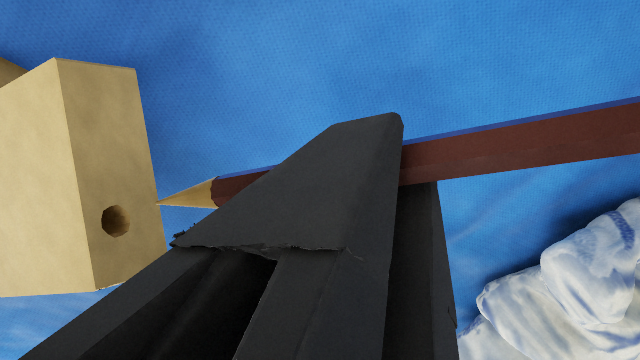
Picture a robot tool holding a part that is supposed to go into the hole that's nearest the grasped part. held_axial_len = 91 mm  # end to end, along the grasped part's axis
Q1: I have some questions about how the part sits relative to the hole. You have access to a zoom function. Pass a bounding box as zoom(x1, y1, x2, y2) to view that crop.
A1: zoom(60, 110, 280, 330)
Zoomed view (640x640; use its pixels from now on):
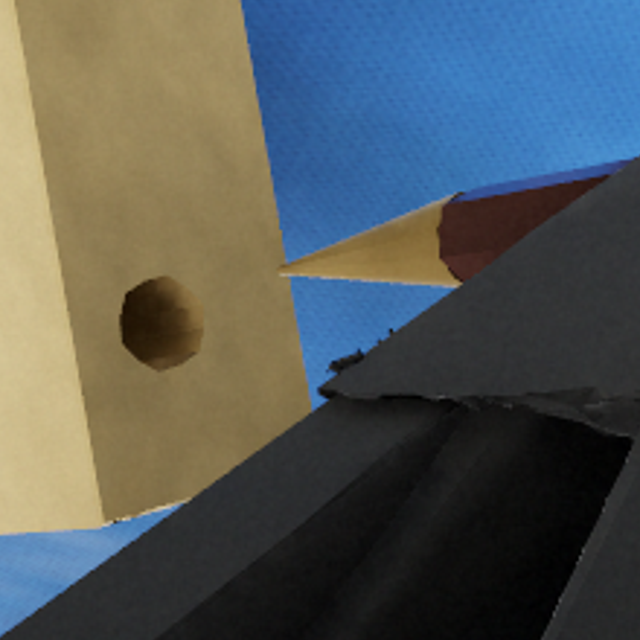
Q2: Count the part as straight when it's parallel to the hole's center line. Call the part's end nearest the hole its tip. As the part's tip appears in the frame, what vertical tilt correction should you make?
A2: Tip tilted down
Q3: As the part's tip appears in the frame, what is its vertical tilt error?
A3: Tip tilted up
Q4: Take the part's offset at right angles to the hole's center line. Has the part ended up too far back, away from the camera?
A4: No
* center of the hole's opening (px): x=163, y=323
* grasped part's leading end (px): x=279, y=270
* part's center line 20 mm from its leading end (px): x=473, y=239
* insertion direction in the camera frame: [-0.83, 0.16, 0.54]
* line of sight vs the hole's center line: 34 degrees
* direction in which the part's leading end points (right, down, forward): [-0.84, 0.13, 0.52]
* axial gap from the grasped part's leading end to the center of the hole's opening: 18 mm
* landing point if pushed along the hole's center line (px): x=142, y=300
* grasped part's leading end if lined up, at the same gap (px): x=301, y=296
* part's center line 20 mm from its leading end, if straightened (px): x=467, y=230
